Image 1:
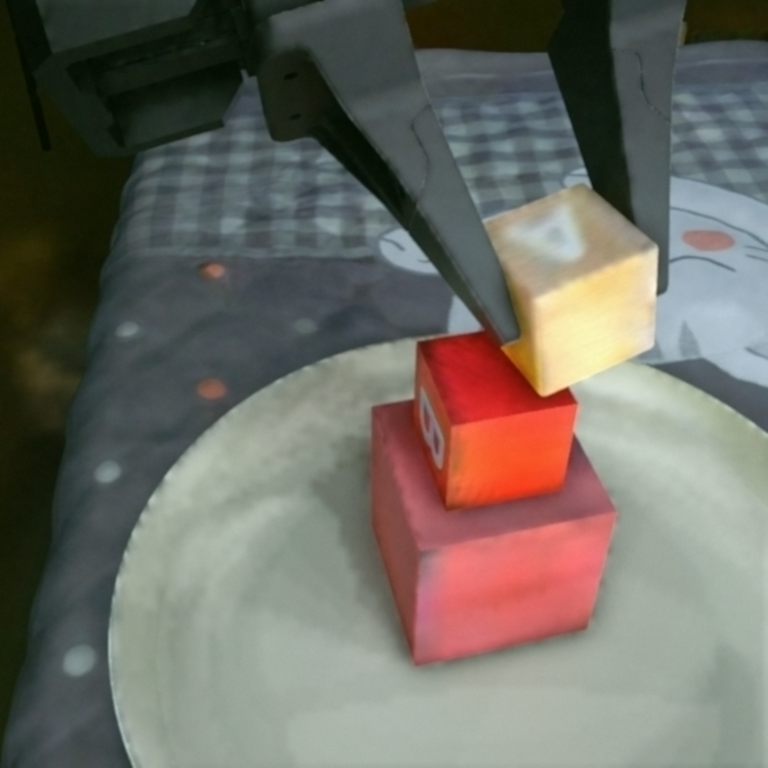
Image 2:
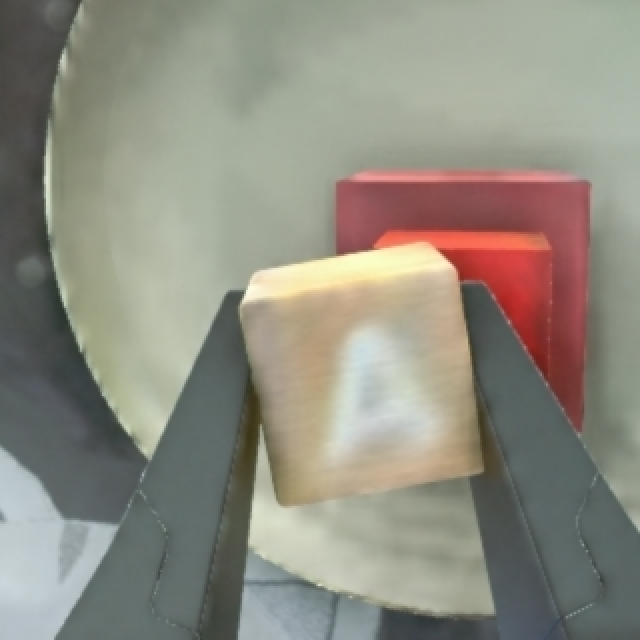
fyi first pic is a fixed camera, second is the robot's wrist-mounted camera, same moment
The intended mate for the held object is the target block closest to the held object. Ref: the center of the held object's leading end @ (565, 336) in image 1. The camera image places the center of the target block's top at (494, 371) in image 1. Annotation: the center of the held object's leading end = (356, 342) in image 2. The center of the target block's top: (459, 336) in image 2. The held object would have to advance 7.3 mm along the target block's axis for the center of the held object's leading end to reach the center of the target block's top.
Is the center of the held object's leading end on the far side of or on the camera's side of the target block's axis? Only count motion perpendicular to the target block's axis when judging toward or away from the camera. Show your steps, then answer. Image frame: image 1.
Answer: Image 1: leading end at (565, 336), target block at (494, 371)
Image 2: leading end at (356, 342), target block at (459, 336)
Let g be the gap along the axis, d the offset away from image 1's camera, and s the offset to the right in image 1
s ≈ 15.0 mm
In image 1 it looks 9.5 mm out along the axis: 0.75 g + 0.66 d - 0.03 s = 9.5
In image 2 it looks 2.6 mm out along the axis: 0.22 g + 0.91 d - 0.34 s = 2.6
Solving: g = 7.4 mm, d = 6.7 mm
=> Far side
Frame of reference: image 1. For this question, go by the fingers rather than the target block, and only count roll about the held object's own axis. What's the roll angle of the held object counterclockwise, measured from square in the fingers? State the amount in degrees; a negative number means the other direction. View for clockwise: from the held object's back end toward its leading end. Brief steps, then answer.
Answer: Across its leading end, its midline runs from (509, 361) to (619, 312)
Square in the fingers, that would run from (505, 355) to (624, 317)
So it's rolled about 8° counterclockwise
=> 8
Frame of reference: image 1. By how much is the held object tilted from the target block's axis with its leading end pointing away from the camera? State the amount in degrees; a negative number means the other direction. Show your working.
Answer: Leading end at (565, 336)
20 mm back along its center line: (561, 269)
If it were straight, that would be at (576, 265)
The difference has a component of 4.0 px towards the camera
At about 2.7 px/mm, that's 4.0 / 2.7 = 1.5 mm
Its back end leans asin(1.5 / 20) = 4° that way, so its leading end points away from the camera
=> 4
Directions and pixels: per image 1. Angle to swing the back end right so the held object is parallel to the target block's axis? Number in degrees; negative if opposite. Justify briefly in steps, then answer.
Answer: Leading end at (565, 336)
20 mm back along its center line: (561, 269)
If it were straight, that would be at (576, 265)
The difference has a component of 14.1 px left
At about 4.69 px/mm, that's 14.1 / 4.69 = 3.0 mm
Its back end leans asin(3.0 / 20) = 9° that way, so its leading end points right
=> 9
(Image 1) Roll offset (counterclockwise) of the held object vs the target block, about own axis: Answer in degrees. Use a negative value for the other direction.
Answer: 9
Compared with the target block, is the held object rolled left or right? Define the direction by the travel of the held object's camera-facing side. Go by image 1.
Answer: Right
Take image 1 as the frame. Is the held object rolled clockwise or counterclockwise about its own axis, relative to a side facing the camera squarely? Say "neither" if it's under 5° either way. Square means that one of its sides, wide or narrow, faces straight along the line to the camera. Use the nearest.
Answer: Counterclockwise
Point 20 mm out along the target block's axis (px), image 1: (501, 303)
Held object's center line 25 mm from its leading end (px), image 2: (364, 382)
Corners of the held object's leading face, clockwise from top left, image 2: (251, 271), (430, 239), (458, 412), (284, 443)
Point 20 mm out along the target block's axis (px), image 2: (456, 366)
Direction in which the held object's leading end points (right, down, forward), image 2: [-0.03, -0.15, 0.99]
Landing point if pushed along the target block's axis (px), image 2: (361, 333)
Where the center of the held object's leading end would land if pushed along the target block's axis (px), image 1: (561, 360)
